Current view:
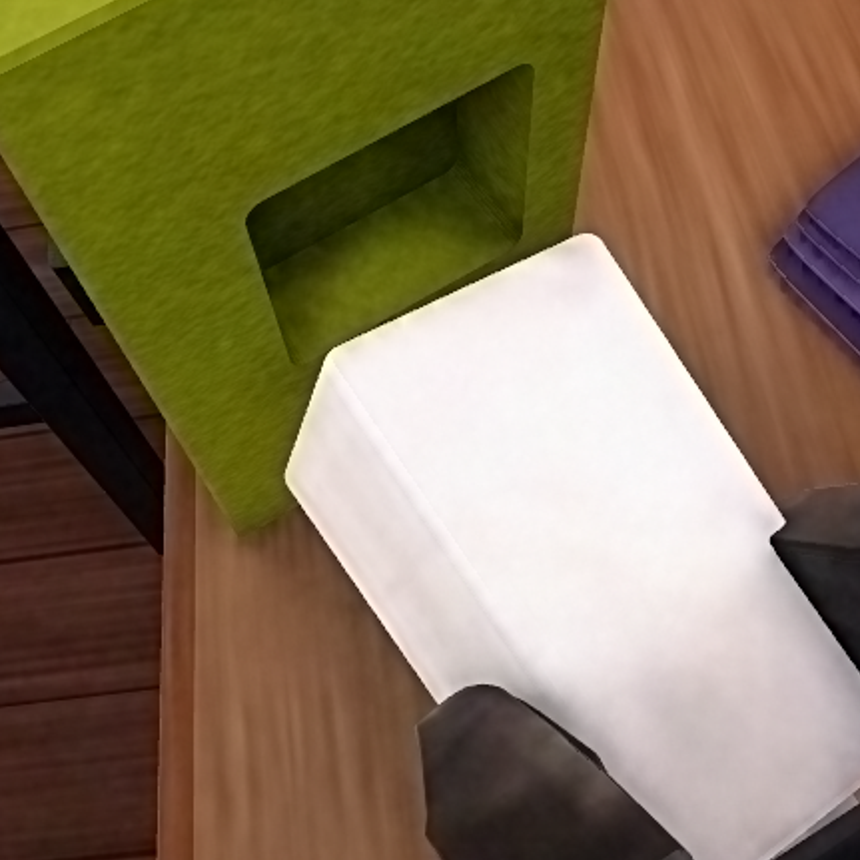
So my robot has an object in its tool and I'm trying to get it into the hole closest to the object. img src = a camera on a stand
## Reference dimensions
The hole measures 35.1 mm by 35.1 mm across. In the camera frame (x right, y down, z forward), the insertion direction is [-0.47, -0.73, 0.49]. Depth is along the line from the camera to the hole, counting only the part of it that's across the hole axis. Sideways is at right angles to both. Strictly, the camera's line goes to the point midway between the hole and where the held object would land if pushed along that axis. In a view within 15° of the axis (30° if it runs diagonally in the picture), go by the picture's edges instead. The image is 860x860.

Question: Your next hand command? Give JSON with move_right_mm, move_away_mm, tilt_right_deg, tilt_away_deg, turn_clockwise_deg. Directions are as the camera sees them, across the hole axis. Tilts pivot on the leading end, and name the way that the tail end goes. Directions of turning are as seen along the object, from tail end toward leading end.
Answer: {"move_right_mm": 6.5, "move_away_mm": -2.0, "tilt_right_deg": 2, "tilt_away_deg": -9, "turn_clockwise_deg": -14}
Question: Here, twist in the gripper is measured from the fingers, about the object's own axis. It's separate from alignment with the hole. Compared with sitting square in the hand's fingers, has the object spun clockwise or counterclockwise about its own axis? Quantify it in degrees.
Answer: clockwise, 14°
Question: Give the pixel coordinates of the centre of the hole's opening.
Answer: (401, 230)
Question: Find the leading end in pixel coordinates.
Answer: (424, 357)
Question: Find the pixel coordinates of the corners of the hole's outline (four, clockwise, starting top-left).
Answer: (241, 212), (535, 56), (521, 243), (293, 370)
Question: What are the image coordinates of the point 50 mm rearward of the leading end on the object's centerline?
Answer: (706, 776)
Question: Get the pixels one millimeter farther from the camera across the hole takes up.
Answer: 4.4
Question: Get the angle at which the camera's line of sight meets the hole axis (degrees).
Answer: 59°
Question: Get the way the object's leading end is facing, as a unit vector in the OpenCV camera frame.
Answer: [-0.50, -0.79, 0.35]
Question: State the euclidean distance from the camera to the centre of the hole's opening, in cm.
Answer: 12.3 cm
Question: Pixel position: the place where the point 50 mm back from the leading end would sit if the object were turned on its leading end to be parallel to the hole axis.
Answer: (723, 776)
